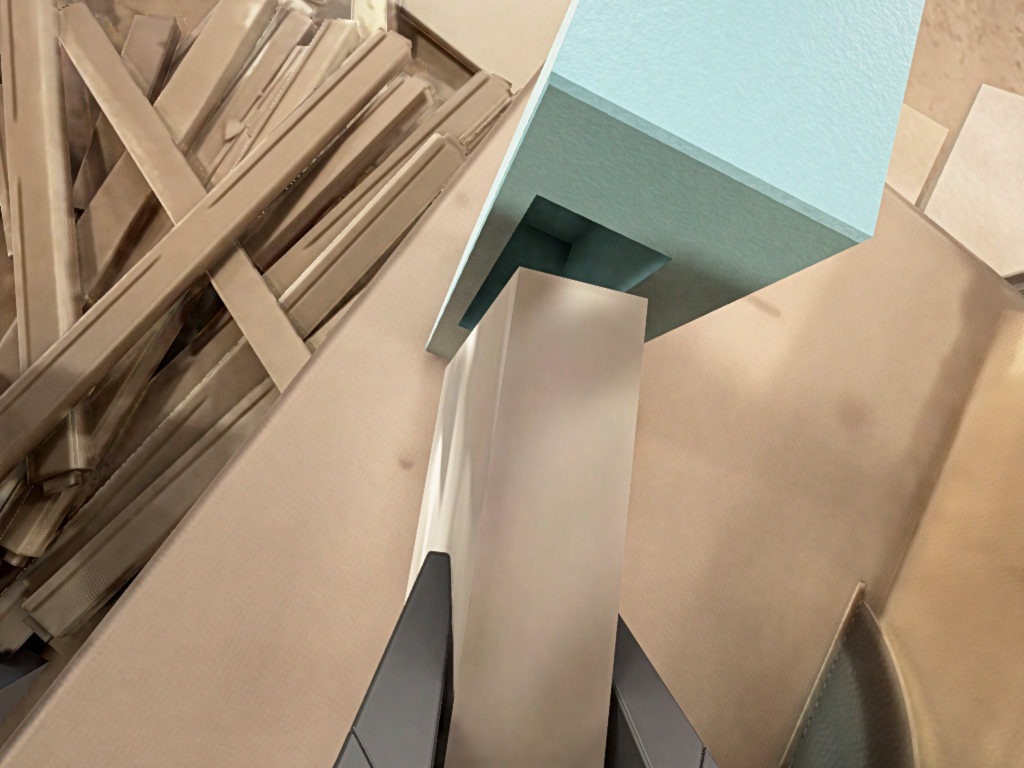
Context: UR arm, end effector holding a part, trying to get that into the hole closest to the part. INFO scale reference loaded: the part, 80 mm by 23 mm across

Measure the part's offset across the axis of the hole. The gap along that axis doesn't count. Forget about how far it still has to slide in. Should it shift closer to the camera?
Yes
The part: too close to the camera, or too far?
Too far
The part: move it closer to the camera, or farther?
Closer
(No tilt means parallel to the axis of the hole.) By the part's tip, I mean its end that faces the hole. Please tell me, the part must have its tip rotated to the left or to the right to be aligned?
To the right.
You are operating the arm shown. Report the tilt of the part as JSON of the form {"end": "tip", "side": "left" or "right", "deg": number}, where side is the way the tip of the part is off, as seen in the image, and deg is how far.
{"end": "tip", "side": "left", "deg": 11}
